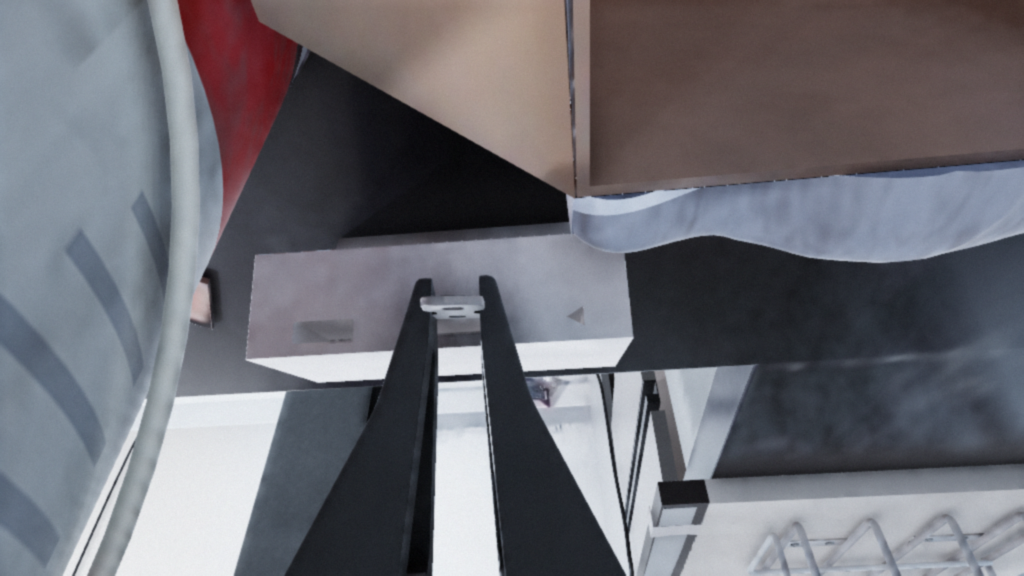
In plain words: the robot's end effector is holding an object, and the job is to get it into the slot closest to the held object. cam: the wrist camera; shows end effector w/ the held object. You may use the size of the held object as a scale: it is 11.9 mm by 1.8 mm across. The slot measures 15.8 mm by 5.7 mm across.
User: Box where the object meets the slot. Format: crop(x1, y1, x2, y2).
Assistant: crop(350, 230, 520, 400)
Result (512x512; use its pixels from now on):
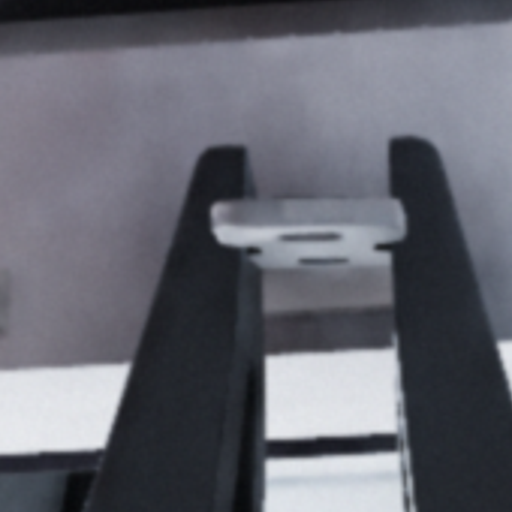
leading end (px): (326, 256)
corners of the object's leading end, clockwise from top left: (262, 246), (391, 243), (391, 265), (262, 269)
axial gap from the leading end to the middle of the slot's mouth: 5 mm
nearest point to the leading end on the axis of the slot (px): (287, 269)
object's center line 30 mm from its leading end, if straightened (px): (249, 145)
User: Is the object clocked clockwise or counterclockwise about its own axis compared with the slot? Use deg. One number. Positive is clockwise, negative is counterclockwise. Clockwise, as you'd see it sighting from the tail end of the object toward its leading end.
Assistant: 1
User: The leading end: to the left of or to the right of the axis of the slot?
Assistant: right
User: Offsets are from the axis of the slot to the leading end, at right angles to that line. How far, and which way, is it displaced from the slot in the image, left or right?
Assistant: 3 mm right
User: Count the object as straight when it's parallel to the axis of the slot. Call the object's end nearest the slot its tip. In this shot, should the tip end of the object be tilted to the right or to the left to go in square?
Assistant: It should be tilted to the right.
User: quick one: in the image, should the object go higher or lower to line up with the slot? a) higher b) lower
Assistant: b
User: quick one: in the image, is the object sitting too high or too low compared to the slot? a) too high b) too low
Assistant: a
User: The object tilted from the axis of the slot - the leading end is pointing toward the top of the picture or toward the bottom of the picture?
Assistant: up
